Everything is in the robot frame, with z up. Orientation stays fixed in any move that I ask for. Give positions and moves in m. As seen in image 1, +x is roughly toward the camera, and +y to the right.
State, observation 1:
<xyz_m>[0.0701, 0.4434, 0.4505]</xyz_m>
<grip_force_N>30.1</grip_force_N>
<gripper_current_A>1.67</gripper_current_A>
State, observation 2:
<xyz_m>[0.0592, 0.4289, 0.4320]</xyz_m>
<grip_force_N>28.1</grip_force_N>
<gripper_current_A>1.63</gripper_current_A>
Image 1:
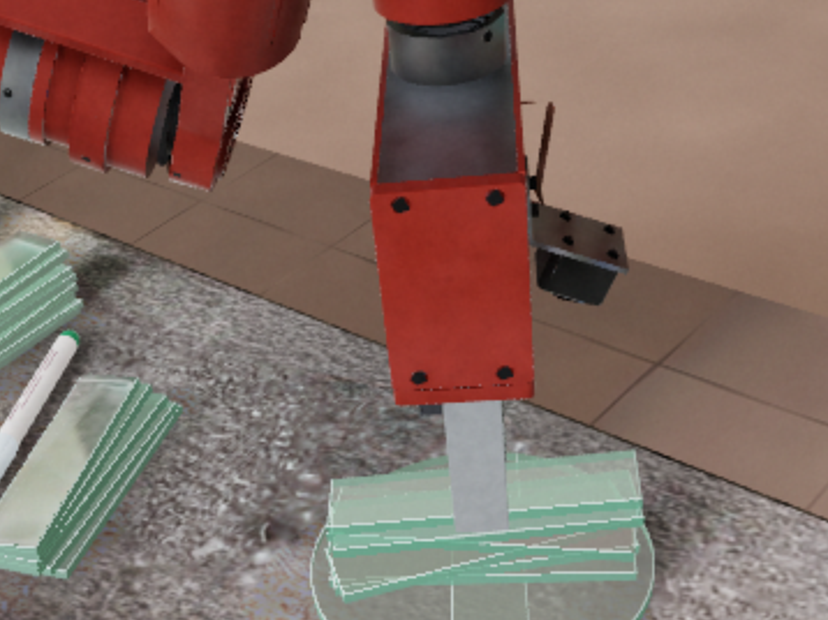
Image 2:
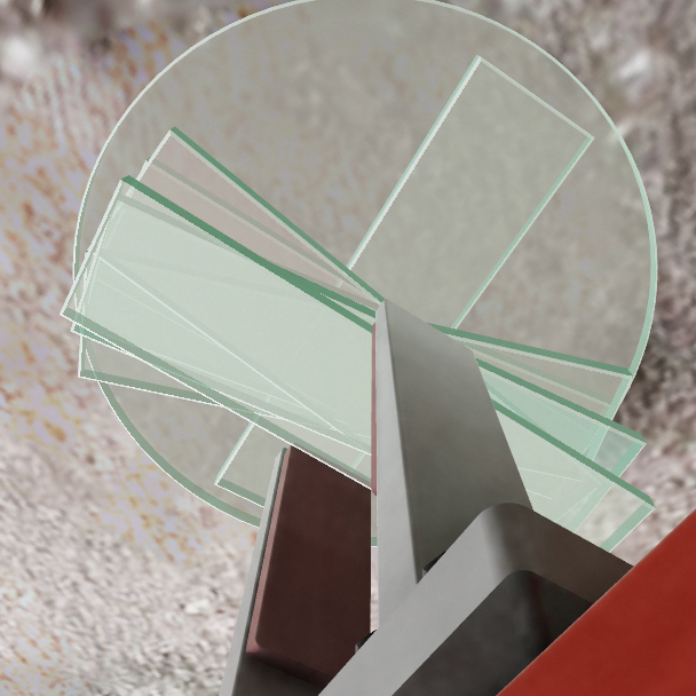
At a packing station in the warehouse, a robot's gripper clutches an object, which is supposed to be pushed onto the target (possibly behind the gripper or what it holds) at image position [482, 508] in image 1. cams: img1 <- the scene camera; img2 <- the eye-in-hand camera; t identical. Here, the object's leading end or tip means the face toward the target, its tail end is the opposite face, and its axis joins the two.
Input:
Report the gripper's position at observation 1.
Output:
[0.0701, 0.4434, 0.4505]
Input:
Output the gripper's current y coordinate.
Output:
0.4289
